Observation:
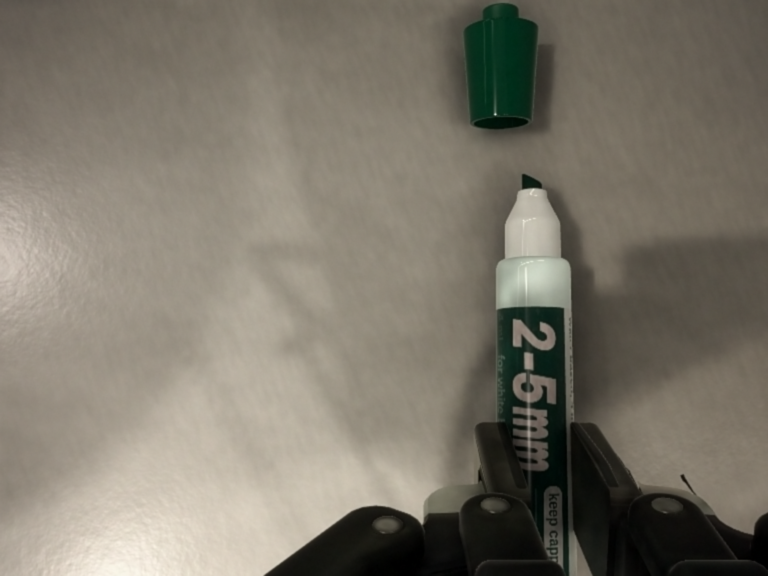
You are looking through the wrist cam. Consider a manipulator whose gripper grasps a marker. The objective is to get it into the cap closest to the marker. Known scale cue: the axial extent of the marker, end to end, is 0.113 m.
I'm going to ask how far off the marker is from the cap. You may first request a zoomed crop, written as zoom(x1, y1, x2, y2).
zoom(380, 80, 650, 350)
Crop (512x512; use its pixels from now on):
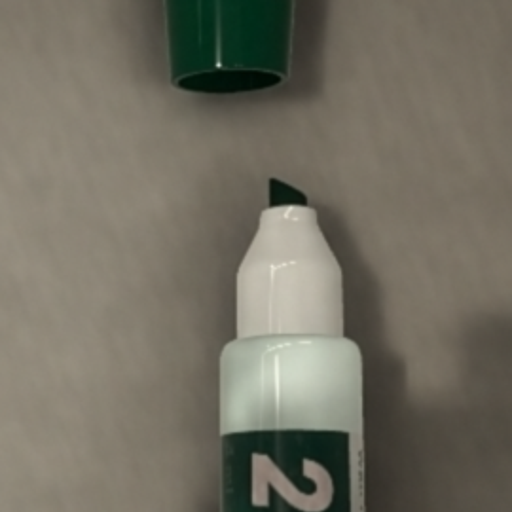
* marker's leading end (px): (280, 177)
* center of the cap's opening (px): (229, 81)
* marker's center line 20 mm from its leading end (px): (282, 331)
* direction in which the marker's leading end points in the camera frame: [0.01, -0.99, 0.13]
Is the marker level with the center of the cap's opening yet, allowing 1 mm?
no
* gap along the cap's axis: 0.0132 m
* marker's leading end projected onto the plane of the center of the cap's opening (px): (279, 73)
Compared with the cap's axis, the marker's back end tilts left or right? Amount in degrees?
0.2 deg right
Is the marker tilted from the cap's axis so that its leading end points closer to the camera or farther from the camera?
farther
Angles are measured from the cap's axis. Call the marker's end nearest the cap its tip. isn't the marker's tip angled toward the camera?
no
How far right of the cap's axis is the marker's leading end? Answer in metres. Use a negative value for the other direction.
+0.0064
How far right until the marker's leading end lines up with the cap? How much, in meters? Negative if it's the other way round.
-0.0064
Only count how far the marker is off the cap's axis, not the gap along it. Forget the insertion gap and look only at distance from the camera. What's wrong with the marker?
Too close to the camera.
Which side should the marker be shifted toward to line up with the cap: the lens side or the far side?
the far side
